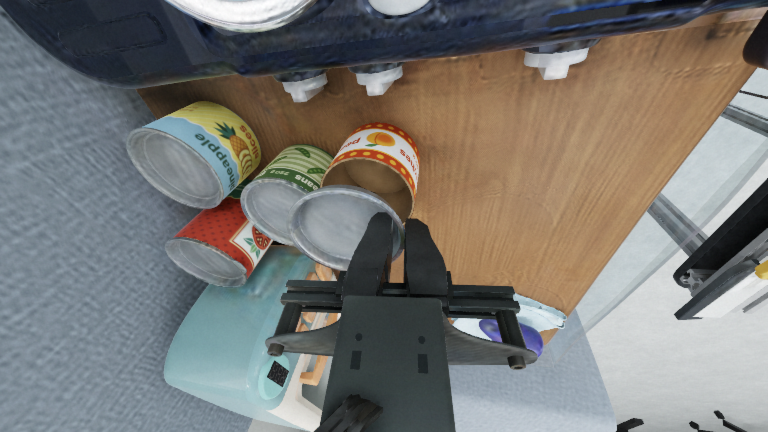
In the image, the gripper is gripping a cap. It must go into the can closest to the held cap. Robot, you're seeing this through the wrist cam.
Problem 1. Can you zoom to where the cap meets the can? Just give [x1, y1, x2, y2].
[230, 80, 430, 280]
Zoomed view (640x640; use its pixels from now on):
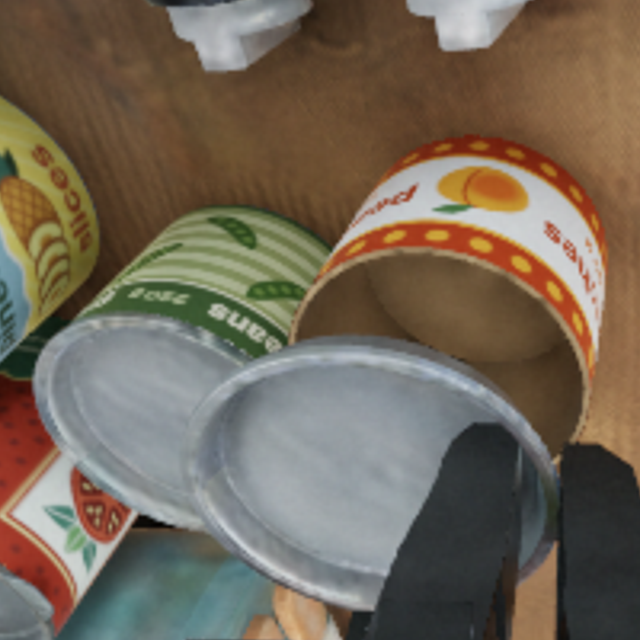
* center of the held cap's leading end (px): [381, 468]
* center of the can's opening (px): [437, 384]
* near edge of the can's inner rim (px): [484, 265]
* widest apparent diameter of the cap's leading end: 335 px
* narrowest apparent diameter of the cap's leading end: 229 px
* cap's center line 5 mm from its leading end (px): [375, 488]
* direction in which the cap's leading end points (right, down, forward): [0.09, -0.68, 0.73]
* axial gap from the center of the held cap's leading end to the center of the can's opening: 30.3 mm
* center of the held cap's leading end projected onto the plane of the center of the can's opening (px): [420, 369]
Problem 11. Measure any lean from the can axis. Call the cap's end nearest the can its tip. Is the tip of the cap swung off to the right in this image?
No.
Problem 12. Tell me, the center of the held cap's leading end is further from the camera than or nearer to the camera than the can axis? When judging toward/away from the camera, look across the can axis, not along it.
nearer
